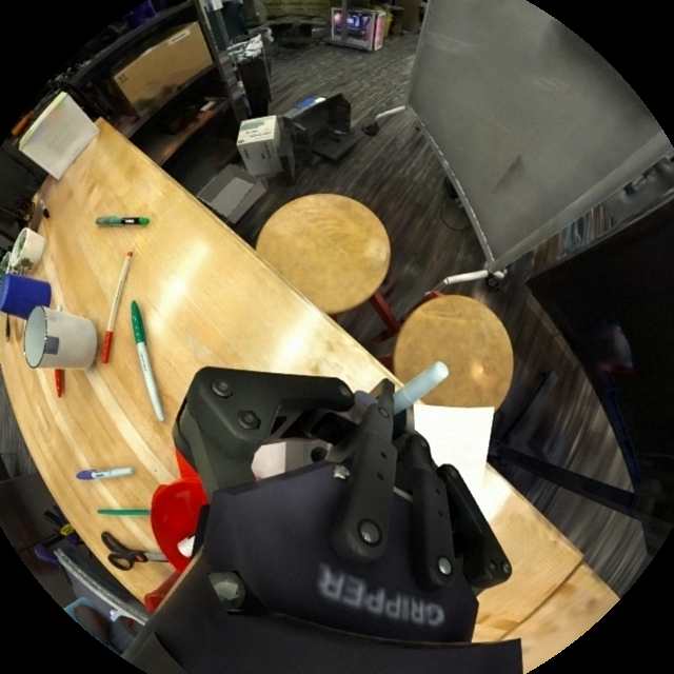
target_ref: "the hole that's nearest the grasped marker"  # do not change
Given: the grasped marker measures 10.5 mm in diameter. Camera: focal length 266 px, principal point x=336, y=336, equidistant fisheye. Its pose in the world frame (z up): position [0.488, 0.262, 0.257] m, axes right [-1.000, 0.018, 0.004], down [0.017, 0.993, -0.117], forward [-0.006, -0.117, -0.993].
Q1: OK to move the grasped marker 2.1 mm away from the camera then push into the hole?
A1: No. Tilt the grasped marker's back end 2° down in the image, pivoting on its leading end. Then make that move, and push it straight in.
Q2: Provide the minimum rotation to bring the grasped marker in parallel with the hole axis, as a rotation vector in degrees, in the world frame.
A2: [-2, 1, -1]
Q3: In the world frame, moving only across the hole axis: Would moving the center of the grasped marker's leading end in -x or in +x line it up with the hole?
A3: -x
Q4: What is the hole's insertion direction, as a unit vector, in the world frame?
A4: [0.49, 0.49, -0.72]
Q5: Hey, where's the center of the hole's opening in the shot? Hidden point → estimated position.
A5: x=320, y=456
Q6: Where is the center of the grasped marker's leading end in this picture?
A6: x=328, y=449
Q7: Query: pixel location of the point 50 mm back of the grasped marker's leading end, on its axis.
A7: x=369, y=422
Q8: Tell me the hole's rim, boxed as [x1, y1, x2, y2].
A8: [310, 446, 329, 466]
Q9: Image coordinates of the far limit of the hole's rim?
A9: x=327, y=452
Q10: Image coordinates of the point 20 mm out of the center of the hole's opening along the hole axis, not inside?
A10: x=332, y=449
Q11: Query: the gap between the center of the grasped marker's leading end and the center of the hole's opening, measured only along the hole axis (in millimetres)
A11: 18.9 mm
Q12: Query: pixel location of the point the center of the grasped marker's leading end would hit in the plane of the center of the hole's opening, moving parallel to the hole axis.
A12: x=316, y=455
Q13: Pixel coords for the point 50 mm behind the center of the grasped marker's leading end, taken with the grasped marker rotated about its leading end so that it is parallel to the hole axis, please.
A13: x=369, y=426
